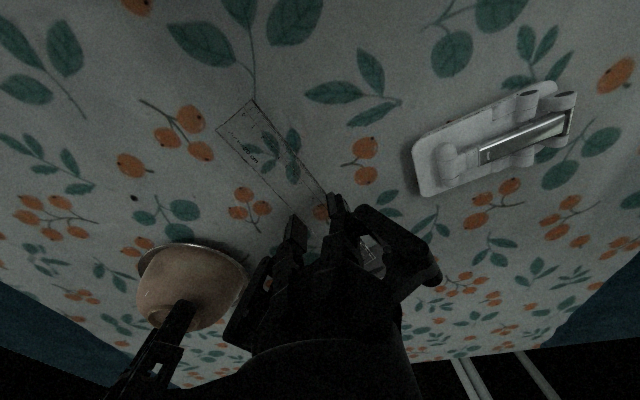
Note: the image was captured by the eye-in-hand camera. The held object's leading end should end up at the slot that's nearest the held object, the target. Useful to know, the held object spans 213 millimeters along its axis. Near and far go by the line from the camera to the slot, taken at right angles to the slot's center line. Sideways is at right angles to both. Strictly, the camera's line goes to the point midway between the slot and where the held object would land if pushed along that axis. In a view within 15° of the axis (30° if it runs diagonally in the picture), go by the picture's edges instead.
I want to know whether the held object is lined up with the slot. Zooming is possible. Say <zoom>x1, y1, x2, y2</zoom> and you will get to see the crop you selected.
<zoom>290, 190, 430, 330</zoom>
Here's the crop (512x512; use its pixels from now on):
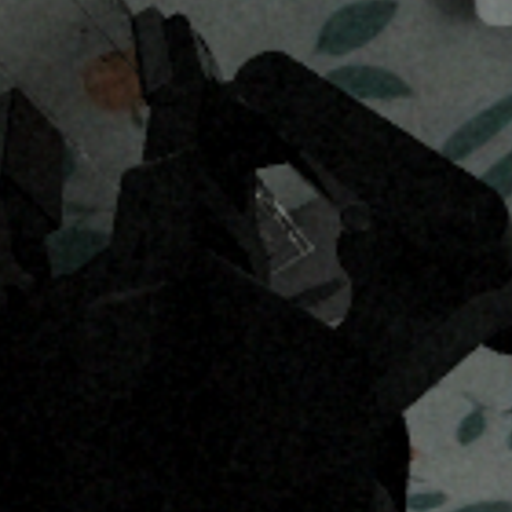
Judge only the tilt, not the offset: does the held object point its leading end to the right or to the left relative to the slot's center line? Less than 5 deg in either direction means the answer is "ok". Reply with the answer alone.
ok
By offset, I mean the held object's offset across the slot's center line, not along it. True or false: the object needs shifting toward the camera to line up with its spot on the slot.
True
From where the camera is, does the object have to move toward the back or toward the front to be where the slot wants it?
front
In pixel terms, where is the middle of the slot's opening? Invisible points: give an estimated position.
[292, 305]
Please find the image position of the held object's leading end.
[269, 277]
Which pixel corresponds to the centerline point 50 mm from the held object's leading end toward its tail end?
[196, 193]
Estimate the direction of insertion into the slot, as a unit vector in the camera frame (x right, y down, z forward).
[0.55, 0.70, 0.45]
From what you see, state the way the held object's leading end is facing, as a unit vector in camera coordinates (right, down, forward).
[0.56, 0.68, 0.47]
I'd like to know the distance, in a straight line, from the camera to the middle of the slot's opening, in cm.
25.1 cm
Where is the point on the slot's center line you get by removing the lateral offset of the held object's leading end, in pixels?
[290, 303]
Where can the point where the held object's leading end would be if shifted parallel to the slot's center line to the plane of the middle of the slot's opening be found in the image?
[271, 279]
